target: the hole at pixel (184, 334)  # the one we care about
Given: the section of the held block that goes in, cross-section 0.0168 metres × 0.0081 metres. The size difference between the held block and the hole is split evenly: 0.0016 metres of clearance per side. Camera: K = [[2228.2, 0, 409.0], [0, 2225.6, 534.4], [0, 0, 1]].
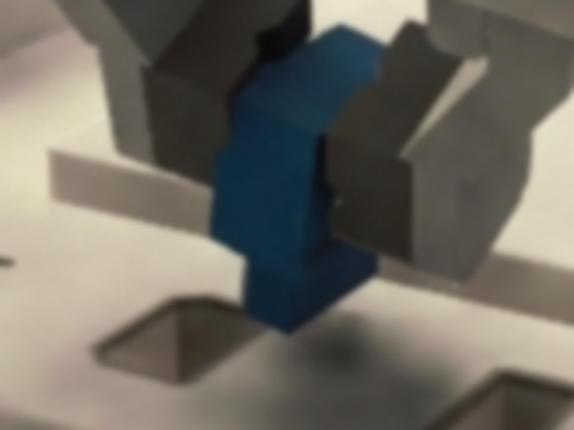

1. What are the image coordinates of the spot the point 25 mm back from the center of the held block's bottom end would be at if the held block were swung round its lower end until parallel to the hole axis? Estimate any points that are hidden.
(310, 64)
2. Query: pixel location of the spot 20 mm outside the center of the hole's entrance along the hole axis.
(184, 155)
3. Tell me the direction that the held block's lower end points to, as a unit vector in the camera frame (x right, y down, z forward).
[-0.13, 0.77, 0.63]
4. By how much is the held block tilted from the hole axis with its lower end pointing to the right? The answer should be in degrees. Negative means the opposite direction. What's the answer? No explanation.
-4
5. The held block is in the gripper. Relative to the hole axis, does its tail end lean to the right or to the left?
right
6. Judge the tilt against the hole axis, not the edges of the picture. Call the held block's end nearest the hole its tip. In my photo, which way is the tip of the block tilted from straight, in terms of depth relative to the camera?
Away from the camera
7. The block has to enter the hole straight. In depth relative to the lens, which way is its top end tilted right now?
Toward the lens
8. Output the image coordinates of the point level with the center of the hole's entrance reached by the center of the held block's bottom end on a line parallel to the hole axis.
(303, 321)
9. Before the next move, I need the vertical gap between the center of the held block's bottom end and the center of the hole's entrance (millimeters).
4 mm
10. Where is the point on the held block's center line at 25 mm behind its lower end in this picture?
(329, 83)
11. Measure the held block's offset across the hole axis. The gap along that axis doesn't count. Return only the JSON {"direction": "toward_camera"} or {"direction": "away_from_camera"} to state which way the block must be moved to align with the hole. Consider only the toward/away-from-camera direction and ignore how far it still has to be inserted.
{"direction": "toward_camera"}
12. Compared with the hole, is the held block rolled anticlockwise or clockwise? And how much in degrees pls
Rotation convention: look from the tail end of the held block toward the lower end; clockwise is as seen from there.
clockwise, 7°
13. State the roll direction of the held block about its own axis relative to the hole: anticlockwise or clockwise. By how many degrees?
clockwise, 7°
